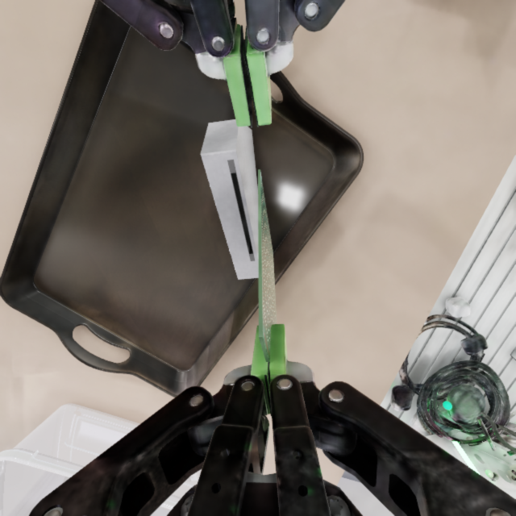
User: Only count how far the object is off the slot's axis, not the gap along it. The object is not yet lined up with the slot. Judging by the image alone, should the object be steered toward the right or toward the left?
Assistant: Toward the left

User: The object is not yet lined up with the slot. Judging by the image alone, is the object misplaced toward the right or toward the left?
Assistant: Toward the right

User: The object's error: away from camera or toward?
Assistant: Toward the camera.

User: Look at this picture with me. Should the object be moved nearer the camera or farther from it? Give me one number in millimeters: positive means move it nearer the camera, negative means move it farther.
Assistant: -6.9 mm
